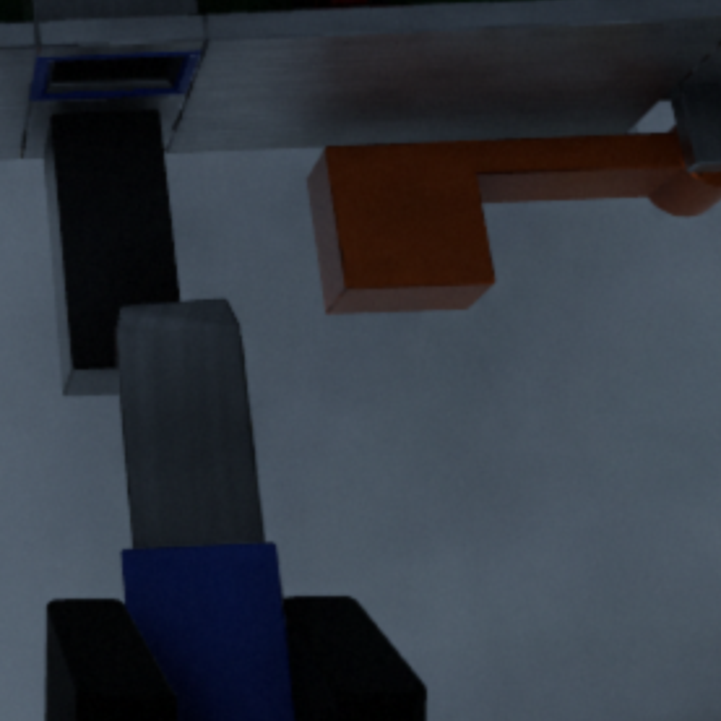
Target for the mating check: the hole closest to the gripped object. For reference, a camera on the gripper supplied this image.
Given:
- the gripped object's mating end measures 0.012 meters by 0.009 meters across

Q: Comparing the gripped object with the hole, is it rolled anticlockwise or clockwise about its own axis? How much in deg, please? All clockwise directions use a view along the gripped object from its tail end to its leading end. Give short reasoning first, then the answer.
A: Across its leading end, its midline runs from (120, 313) to (233, 305)
Matched to the hole, that would run from (120, 311) to (232, 307)
So it's rolled about 10° anticlockwise
So: 10° anticlockwise
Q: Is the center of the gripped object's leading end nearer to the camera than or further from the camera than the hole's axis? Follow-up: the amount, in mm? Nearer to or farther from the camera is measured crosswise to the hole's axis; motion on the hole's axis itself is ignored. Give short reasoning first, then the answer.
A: Leading end at (176, 309), hole at (114, 76)
Gap along the axis ≈ 25.3 mm
Pushed straight in, it lands at (151, 67)
Its miss has a component of 6.1 px nearer to the camera
Scale that way ≈ 3.19 px/mm
Offset = 6.1 / 3.19 = 1.9 mm
So: 1.9 mm nearer
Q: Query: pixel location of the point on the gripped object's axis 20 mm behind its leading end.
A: (197, 520)
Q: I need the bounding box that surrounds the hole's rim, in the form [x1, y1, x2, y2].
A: [49, 57, 182, 95]
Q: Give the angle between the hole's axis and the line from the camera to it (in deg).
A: 71
